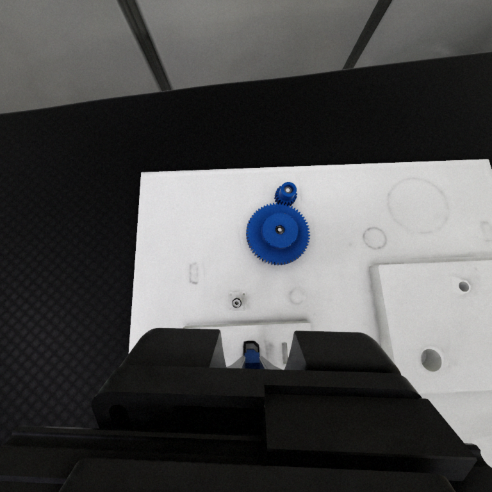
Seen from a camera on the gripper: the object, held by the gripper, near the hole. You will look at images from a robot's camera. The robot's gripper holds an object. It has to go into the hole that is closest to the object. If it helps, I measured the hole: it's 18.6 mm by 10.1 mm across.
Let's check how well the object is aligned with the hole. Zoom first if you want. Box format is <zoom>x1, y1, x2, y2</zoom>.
<zoom>200, 320, 300, 420</zoom>
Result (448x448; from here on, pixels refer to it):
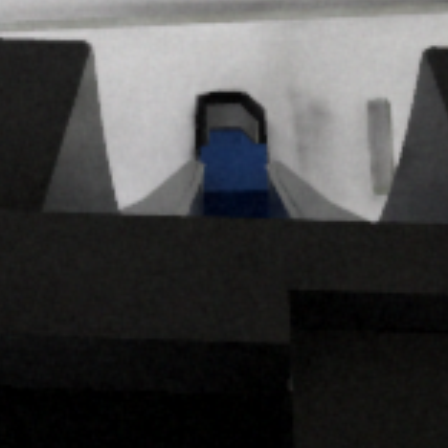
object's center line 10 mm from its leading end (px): (234, 205)
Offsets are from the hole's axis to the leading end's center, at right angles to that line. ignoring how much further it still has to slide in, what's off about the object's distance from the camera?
it's too far
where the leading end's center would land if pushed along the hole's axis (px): (233, 166)
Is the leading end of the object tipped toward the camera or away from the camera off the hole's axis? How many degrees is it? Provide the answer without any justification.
6 deg toward
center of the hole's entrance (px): (233, 155)
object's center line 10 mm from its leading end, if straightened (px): (236, 199)
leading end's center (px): (234, 175)
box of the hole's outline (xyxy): [205, 103, 260, 209]
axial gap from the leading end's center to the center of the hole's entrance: 4.2 mm
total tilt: 6 deg
